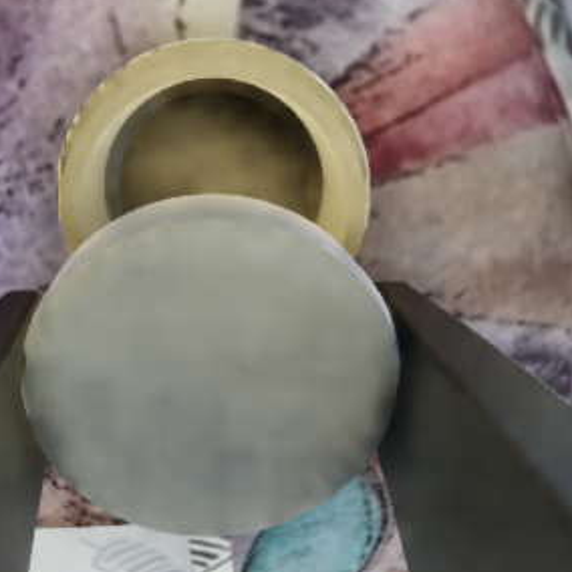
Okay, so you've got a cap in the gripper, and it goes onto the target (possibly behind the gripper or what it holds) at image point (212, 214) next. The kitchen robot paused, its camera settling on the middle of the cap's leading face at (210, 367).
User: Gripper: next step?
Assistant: Swing the cap's back end 3 degrees left, pivoting on its leading end. Shift the cap 16.4 mm to the near side. Then slide it straight on.

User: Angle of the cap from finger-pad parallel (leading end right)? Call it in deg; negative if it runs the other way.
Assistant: 0

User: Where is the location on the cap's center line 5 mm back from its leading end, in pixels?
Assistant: (212, 392)

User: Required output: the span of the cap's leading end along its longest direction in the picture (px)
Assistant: 343

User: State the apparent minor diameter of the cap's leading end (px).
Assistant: 300

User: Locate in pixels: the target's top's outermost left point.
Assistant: (58, 214)

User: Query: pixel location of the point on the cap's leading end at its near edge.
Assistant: (214, 192)

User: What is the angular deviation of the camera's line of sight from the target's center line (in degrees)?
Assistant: 14

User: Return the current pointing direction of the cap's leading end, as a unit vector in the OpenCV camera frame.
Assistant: [-0.06, -0.44, 0.90]

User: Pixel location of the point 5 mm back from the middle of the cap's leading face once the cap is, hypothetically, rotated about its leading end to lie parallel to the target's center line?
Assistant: (209, 392)

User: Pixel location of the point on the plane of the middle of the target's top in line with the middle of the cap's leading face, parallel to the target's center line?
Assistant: (210, 349)
